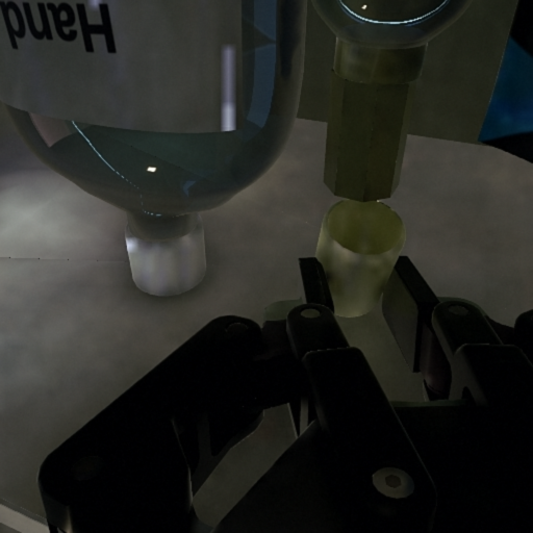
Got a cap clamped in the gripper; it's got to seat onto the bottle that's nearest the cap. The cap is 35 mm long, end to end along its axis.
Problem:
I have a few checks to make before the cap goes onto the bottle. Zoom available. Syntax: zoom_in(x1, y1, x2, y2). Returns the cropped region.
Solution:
zoom_in(280, 110, 520, 350)
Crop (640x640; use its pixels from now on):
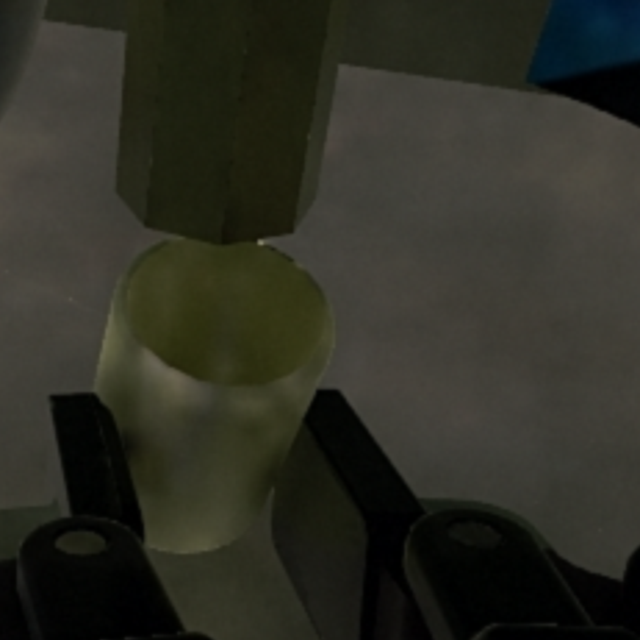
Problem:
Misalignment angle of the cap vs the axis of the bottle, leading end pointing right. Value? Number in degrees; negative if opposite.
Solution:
5
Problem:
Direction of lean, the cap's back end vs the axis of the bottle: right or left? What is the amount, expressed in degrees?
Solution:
5° left
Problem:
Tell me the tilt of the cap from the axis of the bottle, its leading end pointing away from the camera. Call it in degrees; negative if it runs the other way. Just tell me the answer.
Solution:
-16
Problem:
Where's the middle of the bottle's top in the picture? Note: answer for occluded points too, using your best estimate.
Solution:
(214, 195)
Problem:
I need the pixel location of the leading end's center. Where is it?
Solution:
(226, 307)
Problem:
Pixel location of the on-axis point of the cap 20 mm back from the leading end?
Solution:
(196, 413)
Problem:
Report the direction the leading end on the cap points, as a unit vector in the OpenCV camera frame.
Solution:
[0.03, -0.59, -0.81]
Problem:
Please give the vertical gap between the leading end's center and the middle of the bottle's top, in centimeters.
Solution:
1.36
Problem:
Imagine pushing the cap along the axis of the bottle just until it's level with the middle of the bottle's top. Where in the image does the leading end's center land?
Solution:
(240, 197)
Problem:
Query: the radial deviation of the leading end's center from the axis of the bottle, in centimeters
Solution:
0.27
